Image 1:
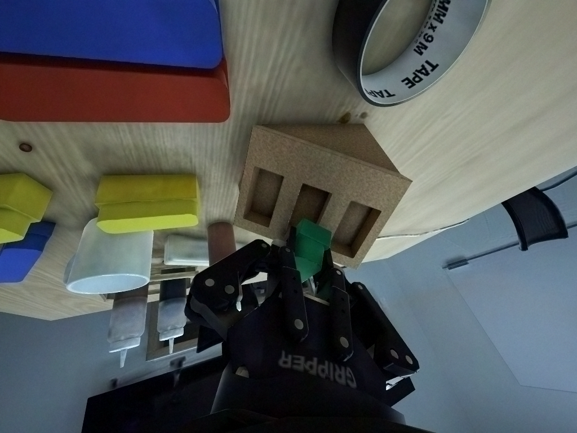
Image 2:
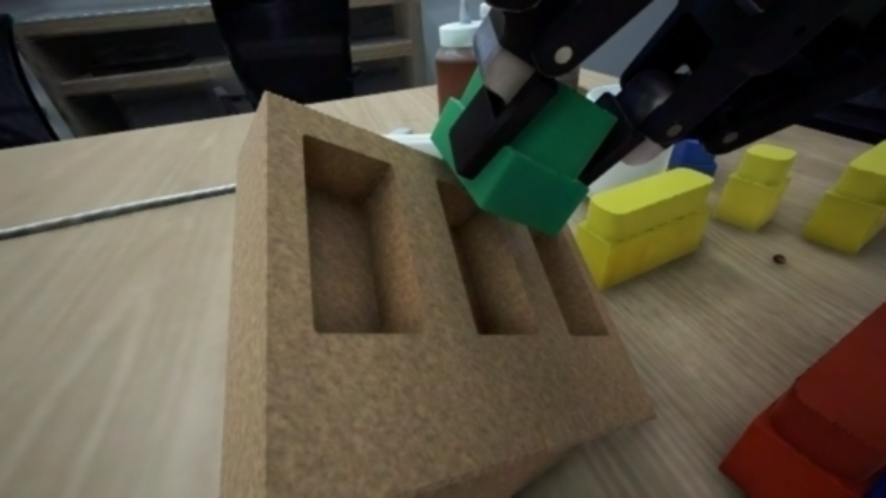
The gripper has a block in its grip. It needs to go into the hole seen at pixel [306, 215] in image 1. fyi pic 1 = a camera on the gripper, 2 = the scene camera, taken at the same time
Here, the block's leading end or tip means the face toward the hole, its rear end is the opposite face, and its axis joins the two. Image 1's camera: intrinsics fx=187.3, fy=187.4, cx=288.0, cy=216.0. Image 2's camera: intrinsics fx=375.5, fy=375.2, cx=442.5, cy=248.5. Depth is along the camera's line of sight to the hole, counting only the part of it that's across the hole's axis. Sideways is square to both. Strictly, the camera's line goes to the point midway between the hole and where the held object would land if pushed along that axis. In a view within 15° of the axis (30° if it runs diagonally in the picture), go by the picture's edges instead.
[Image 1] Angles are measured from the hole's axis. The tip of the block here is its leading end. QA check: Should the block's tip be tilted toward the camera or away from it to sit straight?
The tip should be tilted 22° away from the camera.
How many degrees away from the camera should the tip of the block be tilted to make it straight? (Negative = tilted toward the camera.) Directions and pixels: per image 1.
22°
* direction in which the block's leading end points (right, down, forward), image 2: [-0.45, 0.79, 0.42]
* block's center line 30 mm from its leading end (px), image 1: [297, 264]
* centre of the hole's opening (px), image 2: [485, 254]
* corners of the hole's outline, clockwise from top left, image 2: [434, 178], [491, 198], [540, 335], [477, 334]
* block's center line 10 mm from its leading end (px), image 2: [498, 157]
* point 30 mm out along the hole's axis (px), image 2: [547, 208]
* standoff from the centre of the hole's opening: 14.2 mm
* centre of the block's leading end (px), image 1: [303, 240]
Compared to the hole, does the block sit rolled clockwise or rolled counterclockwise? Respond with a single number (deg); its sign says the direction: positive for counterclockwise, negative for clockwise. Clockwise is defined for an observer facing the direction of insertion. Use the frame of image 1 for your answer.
-11
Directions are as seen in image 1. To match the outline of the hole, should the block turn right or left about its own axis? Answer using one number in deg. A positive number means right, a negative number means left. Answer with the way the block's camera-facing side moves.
-11
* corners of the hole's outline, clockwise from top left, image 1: [302, 182], [332, 193], [310, 243], [284, 233]
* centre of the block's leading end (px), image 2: [485, 181]
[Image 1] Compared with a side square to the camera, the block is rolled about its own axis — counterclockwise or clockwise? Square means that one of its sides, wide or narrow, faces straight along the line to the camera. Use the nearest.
clockwise
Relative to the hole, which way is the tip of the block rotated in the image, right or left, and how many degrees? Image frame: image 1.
Right, 2 degrees
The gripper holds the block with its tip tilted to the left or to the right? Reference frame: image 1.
The tip is tilted to the right.
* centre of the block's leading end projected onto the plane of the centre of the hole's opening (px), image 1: [304, 233]
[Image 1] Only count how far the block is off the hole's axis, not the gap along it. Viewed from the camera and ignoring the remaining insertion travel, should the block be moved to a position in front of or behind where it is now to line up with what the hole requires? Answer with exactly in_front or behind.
in_front
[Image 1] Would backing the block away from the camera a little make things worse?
Yes
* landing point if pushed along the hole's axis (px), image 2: [461, 203]
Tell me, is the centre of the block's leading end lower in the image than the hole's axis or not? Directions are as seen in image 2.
no
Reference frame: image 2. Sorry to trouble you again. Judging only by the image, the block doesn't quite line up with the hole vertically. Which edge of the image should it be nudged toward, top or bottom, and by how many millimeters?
Bottom, 21.2 mm
